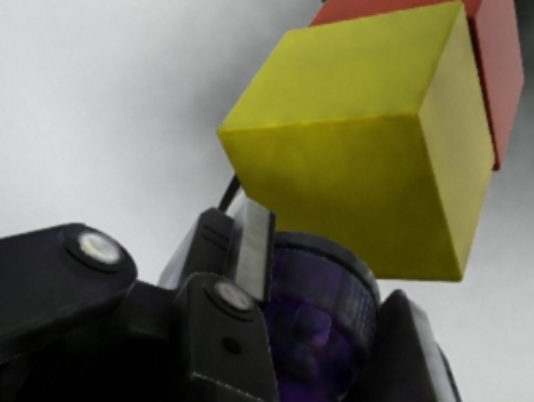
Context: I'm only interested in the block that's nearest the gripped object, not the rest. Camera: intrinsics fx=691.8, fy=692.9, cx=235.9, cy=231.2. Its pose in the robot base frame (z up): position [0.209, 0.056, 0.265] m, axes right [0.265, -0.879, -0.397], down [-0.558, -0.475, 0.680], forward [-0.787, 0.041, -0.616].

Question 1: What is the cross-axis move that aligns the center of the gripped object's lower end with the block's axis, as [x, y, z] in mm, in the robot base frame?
[-6.1, -0.6, 0.0]

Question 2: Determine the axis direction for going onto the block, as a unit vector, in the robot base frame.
[0.00, 0.00, -1.00]

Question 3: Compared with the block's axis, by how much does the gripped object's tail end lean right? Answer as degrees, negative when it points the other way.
6

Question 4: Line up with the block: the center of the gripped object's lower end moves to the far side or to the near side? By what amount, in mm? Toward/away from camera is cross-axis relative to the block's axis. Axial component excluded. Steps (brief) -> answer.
Leading end at x=301, y=288, block at x=338, y=208
Gap along the axis ≈ 30.7 mm
Pushed straight on, it lands at x=346, y=192
Its miss has a component of 18.4 px to the near side
Scale that way ≈ 2.98 px/mm
Offset = 18.4 / 2.98 = 6.2 mm
Answer: 6.2 mm to the far side

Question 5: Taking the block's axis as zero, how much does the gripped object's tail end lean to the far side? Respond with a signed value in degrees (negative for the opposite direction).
-7

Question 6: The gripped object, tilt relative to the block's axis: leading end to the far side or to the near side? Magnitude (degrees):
7 deg to the far side

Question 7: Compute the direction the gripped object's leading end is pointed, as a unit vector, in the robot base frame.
[-0.13, 0.10, -0.99]

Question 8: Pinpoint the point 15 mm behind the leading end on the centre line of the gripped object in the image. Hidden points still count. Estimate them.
x=285, y=344

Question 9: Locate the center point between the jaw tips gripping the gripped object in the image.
x=306, y=288

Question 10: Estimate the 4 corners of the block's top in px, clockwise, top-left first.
x=212, y=132, x=417, y=112, x=463, y=284, x=282, y=277

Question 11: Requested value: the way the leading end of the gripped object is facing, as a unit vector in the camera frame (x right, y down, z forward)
[0.27, -0.65, 0.71]
